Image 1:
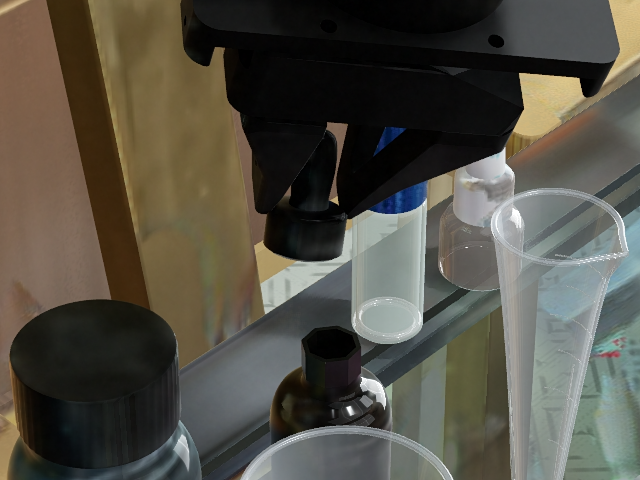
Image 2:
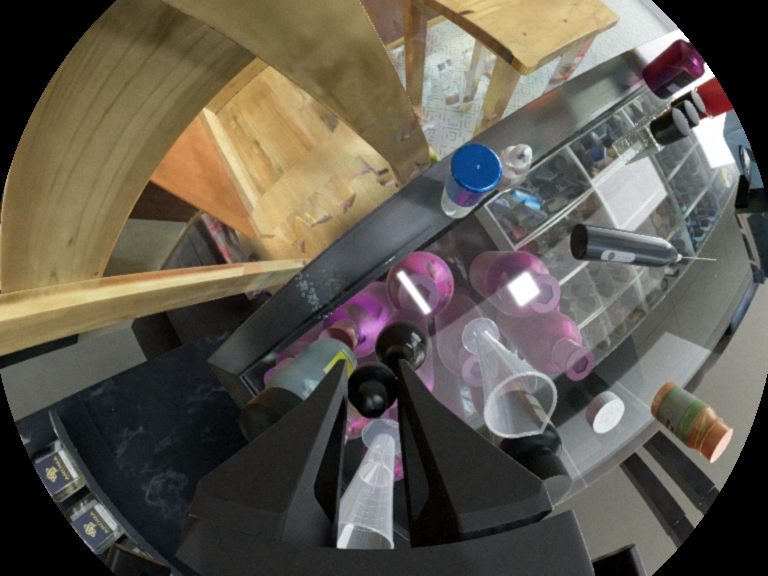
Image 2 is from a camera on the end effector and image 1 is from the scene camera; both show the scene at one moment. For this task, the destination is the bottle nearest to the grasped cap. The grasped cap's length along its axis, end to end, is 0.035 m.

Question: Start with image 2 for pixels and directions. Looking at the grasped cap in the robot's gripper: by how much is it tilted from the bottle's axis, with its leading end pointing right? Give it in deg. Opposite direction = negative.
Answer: -6
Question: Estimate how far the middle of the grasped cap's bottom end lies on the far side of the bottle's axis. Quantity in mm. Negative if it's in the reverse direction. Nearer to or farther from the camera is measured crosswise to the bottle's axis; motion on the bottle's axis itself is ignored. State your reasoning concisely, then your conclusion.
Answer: Image 2: leading end at [372, 384], bottle at [396, 364]
Image 1: leading end at [302, 250], bottle at [331, 343]
Let g be the gap along the axis, d the offset away from image 2's camera, and s the offset to the right in image 2
s ≈ -8.0 mm
In image 2 it looks 12.0 mm out along the axis: 0.41 g + 0.91 d + 0.06 s = 12.0
In image 1 it looks 25.6 mm out along the axis: 0.79 g - 0.61 d - 0.07 s = 25.6
Solving: g = 31.4 mm, d = -0.4 mm
Answer: -0.4
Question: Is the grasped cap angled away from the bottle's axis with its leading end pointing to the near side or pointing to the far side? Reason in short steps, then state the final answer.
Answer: Leading end at [372, 384]
30 mm back along its center line: [371, 403]
If it were straight, that would be at [356, 420]
The difference has a component of 18.9 px to the near side
At about 2.19 px/mm, that's 18.9 / 2.19 = 8.6 mm
Its tail end leans asin(8.6 / 30) = 17° that way, so its leading end points to the far side
Answer: far side
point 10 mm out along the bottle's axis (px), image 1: [331, 315]
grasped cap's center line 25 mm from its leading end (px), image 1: [314, 163]
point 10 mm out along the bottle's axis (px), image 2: [394, 371]
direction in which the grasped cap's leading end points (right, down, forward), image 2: [-0.03, 0.12, 0.99]
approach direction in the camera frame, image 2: [0.16, -0.13, 0.98]
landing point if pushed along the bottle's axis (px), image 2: [383, 358]
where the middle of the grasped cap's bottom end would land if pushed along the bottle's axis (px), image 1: [303, 340]
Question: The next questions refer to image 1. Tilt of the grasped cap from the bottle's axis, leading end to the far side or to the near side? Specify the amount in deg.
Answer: near side, 16 degrees
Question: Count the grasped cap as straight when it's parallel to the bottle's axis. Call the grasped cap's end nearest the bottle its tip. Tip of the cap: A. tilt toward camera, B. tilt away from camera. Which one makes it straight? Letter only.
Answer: B
